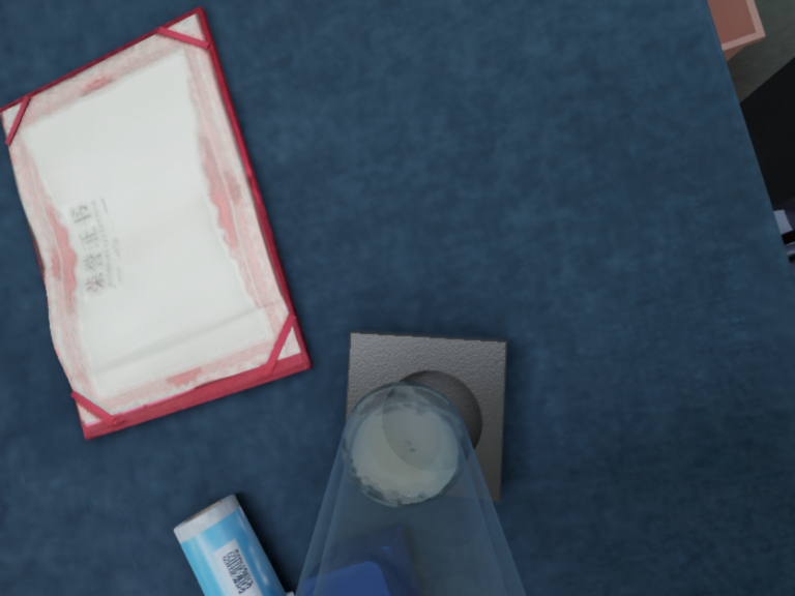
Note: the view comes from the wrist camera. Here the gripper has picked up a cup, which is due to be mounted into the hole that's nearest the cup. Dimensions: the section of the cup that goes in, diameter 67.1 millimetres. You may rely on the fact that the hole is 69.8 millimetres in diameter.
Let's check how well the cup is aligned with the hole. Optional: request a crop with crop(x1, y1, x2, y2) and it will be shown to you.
crop(240, 270, 560, 590)
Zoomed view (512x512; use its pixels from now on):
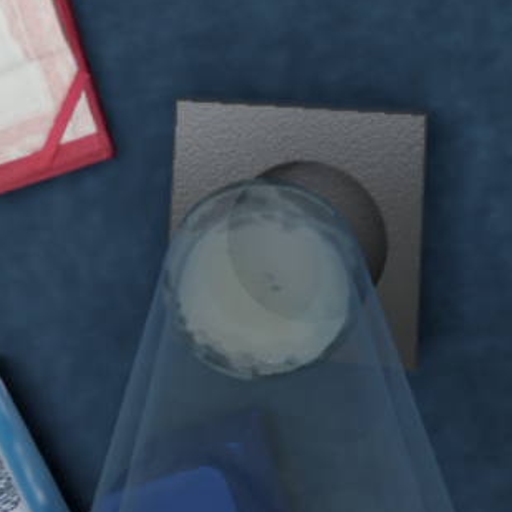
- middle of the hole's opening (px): [305, 241]
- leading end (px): [263, 271]
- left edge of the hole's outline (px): [226, 237]
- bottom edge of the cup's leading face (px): [263, 363]
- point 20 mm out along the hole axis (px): [299, 252]
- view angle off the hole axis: 15°
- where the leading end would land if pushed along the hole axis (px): [295, 226]
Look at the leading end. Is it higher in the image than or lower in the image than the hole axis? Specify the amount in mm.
6.4 mm higher
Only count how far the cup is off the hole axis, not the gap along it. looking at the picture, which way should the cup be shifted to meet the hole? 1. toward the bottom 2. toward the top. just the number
1
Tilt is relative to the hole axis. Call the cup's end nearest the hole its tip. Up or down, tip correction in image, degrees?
Down 8°
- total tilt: 14°
